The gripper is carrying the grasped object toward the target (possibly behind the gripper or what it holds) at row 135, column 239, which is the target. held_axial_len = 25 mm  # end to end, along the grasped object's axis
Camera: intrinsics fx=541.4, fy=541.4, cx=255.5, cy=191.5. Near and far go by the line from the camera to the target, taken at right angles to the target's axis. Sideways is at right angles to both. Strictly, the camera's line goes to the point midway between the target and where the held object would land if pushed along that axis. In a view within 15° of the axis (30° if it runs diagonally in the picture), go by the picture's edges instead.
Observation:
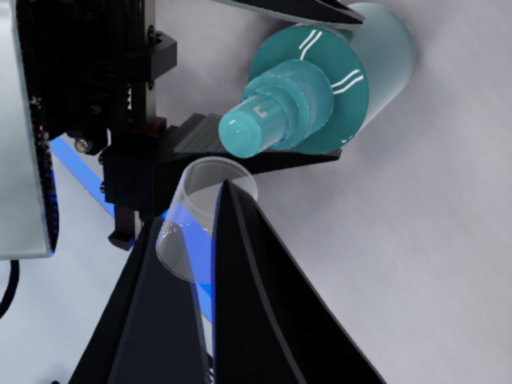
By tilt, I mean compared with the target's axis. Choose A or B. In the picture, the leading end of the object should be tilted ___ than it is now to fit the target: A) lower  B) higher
A
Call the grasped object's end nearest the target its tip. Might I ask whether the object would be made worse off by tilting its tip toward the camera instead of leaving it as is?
No
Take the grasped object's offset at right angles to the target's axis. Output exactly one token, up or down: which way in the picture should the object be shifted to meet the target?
up
